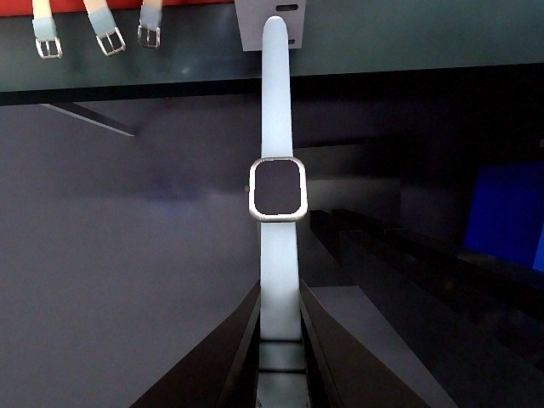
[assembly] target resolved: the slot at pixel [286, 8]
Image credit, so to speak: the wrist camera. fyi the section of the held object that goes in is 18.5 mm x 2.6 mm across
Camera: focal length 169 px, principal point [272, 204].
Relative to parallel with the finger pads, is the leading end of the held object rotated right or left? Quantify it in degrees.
0°
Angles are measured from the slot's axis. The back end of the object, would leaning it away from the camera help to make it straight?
No
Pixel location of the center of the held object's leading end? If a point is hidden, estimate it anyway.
[274, 17]
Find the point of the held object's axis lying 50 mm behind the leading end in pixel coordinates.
[275, 62]
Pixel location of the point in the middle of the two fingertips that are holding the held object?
[280, 287]
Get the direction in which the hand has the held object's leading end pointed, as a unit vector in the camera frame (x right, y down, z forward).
[-0.01, -0.97, 0.25]
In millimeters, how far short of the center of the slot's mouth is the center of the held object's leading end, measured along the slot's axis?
13.0 mm
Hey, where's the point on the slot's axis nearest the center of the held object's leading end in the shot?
[287, 17]
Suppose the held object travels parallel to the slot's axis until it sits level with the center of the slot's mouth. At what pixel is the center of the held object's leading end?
[274, 8]
